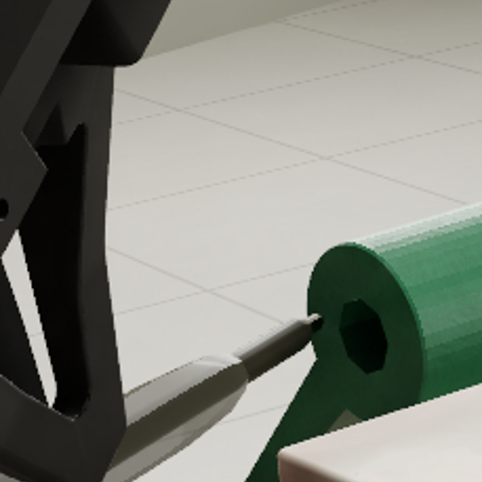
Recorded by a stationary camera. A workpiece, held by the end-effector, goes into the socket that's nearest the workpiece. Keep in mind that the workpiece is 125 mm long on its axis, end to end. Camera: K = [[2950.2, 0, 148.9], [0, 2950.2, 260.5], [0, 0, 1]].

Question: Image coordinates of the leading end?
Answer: (324, 316)
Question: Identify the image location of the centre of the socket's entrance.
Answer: (363, 336)
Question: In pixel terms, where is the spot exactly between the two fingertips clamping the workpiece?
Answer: (64, 459)
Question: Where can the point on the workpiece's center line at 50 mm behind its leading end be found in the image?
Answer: (161, 416)
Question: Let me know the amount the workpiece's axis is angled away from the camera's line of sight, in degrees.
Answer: 36 degrees
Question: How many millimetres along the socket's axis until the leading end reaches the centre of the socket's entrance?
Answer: 0.4 mm
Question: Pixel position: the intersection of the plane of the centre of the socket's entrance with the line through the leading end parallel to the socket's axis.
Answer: (326, 315)
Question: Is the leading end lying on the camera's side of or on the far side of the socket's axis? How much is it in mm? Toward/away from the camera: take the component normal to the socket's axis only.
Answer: Far side, 8.5 mm
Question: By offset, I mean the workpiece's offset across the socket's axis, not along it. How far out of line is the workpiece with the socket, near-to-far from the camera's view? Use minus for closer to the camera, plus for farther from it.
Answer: +8.5 mm
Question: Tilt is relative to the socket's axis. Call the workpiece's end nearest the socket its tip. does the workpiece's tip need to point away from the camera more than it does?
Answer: no
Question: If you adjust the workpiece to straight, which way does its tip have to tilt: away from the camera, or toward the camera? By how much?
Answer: Toward the camera, 21 degrees
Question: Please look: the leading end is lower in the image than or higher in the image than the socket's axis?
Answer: Higher
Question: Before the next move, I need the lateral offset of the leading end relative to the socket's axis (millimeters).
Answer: 9.9 mm
